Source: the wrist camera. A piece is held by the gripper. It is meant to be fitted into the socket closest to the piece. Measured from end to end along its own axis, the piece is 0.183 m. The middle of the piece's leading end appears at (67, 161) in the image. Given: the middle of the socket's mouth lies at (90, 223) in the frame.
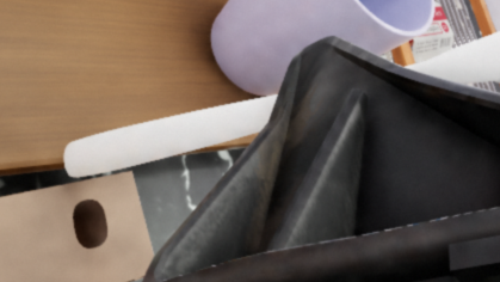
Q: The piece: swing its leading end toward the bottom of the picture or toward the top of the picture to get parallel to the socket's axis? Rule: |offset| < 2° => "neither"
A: down
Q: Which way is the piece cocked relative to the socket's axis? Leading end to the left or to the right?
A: left
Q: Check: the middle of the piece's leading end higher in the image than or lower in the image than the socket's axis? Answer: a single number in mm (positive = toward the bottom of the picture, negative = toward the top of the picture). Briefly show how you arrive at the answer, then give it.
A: Leading end at (67, 161), socket at (90, 223)
Gap along the axis ≈ 1.6 mm
Pushed straight in, it lands at (65, 162)
Its miss has a component of 51.7 px toward the top of the picture
Scale that way ≈ 2.71 px/mm
Offset = 51.7 / 2.71 = 19.1 mm
Final answer: -19.1
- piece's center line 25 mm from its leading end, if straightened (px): (97, 139)
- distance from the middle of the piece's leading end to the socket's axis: 24.3 mm
